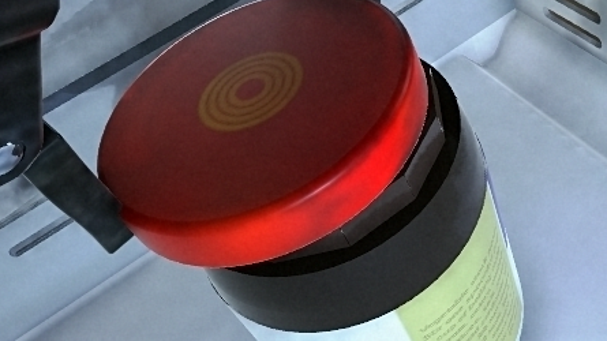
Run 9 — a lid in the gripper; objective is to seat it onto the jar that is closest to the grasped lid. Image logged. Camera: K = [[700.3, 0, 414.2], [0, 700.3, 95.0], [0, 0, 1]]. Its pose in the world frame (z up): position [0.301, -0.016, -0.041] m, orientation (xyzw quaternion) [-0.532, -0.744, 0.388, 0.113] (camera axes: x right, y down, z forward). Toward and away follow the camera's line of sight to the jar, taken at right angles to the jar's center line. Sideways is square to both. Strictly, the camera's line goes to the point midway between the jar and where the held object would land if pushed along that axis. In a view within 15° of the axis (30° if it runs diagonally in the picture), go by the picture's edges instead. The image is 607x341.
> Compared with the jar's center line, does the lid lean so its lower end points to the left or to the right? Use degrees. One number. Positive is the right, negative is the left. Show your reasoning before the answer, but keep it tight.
Lower end at (273, 128)
10 mm back along its center line: (252, 93)
If it were straight, that would be at (253, 93)
The difference has a component of 1.0 px to the left
At about 5.37 px/mm, that's 1.0 / 5.37 = 0.2 mm
Its top leans asin(0.2 / 10) = 1° that way, so its lower end points to the right
So: 1
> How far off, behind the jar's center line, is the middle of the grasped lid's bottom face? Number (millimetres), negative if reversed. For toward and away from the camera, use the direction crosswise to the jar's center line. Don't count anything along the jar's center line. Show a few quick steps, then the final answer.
Lower end at (273, 128), jar at (302, 121)
Gap along the axis ≈ 4.5 mm
Pushed straight on, it lands at (282, 142)
Its miss has a component of 9.2 px toward the viewer
Scale that way ≈ 3.19 px/mm
Offset = 9.2 / 3.19 = 2.9 mm
So: -2.9
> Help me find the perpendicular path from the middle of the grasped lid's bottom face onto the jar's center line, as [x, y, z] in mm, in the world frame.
[-6.3, 1.3, 0.0]
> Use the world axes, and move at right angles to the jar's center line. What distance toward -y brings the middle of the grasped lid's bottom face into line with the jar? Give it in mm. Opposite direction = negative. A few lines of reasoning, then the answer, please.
Move to the right ≈ 5.8 mm, along [-0.79, 0.62, 0.00]
Move away from the viewer ≈ 2.9 mm, along [-0.62, -0.79, 0.00]
y: 5.8 × 0.62 + 2.9 × -0.79 = 1.3 mm
So: -1.3
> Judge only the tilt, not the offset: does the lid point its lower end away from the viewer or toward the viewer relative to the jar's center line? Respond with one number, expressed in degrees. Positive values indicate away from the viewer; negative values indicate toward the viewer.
-1
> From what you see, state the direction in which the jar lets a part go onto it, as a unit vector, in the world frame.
[0.00, 0.00, -1.00]
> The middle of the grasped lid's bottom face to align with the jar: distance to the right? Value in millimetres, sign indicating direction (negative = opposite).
5.8
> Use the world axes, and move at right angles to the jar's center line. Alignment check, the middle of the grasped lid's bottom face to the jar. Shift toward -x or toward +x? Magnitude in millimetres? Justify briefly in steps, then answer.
Move to the right ≈ 5.8 mm, along [-0.79, 0.62, 0.00]
Move away from the viewer ≈ 2.9 mm, along [-0.62, -0.79, 0.00]
x: 5.8 × -0.79 + 2.9 × -0.62 = -6.4 mm
So: 6.4 mm -x
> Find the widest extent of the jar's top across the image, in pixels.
279
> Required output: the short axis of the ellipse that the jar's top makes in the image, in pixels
182
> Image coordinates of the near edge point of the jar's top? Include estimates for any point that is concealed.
(355, 211)
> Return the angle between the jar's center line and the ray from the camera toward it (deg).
49
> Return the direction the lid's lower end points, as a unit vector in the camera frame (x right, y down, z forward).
[0.27, 0.70, 0.66]
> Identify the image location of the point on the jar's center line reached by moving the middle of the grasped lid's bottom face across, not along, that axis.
(295, 106)
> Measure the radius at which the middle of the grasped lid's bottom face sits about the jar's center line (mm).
6.5
